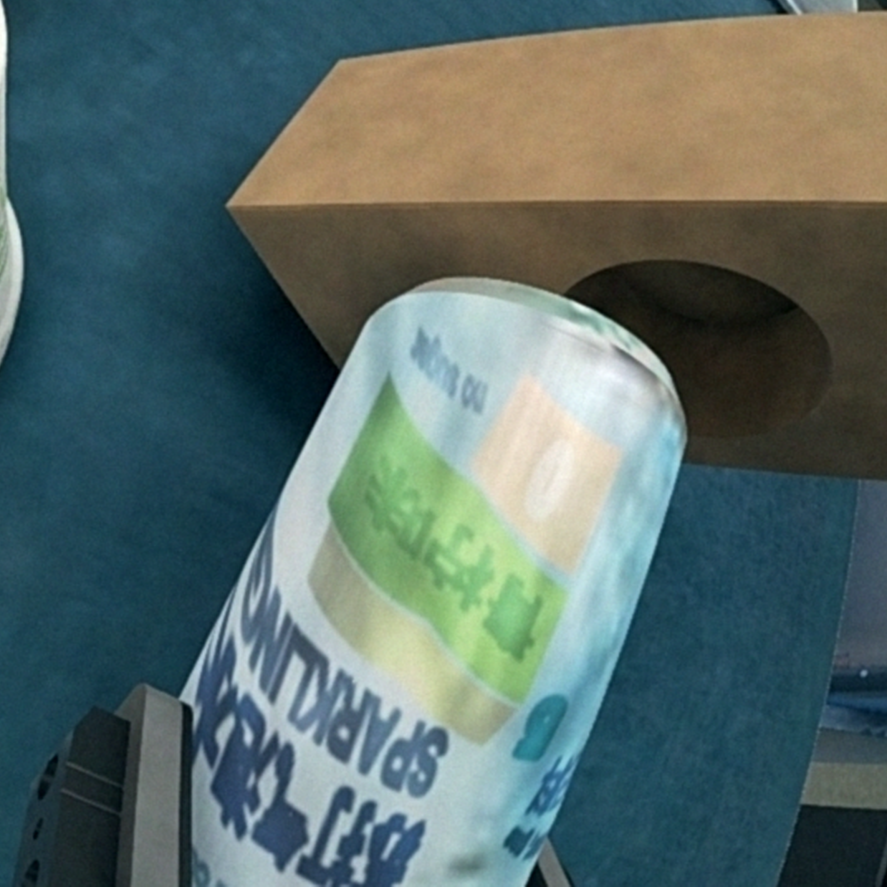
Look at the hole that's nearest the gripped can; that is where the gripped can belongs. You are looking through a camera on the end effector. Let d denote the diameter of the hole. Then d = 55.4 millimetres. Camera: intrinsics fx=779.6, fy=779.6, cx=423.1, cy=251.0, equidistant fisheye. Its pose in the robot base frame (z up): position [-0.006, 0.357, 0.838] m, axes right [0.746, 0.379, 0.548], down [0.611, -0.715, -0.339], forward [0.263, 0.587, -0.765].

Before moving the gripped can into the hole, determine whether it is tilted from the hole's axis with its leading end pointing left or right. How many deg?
Right, 1°
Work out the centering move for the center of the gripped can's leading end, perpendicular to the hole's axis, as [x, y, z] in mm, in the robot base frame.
[29.2, 0.0, 5.6]
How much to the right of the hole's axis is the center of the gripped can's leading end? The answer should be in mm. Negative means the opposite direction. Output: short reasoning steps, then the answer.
Leading end at x=534, y=361, hole at x=688, y=360
Gap along the axis ≈ 18.7 mm
Pushed straight in, it lands at x=565, y=278
Its miss has a component of 141.6 px left
Scale that way ≈ 5.4 px/mm
Offset = 141.6 / 5.4 = 26.2 mm
Final answer: -26.2
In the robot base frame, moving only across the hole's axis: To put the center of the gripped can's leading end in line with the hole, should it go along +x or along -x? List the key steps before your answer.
Move right ≈ 26.2 mm, along [0.78, 0.00, 0.63]
Move to the far side ≈ 13.9 mm, along [0.63, 0.00, -0.78]
x: 26.2 × 0.78 + 13.9 × 0.63 = 29.2 mm
Final answer: +x
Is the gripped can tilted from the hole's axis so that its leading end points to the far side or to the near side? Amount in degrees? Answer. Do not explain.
Near side, 7°
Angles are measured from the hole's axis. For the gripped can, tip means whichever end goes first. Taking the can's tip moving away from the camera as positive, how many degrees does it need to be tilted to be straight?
7°
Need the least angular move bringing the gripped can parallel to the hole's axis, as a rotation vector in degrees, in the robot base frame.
[-6, 0, -4]
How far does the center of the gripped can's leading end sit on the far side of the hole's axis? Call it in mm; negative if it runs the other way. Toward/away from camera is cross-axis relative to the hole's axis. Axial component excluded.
-13.9
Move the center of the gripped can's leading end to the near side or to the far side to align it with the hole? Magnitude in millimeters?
Far side, 13.9 mm
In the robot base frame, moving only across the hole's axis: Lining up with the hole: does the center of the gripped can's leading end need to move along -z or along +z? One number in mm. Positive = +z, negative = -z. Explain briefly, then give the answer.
Move right ≈ 26.2 mm, along [0.78, 0.00, 0.63]
Move to the far side ≈ 13.9 mm, along [0.63, 0.00, -0.78]
z: 26.2 × 0.63 + 13.9 × -0.78 = 5.7 mm
Final answer: 5.7
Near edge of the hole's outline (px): x=726, y=268
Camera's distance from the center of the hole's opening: 15.1 cm
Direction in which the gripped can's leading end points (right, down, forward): [0.39, -0.79, 0.48]
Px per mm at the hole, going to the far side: 3.1
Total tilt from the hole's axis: 7°
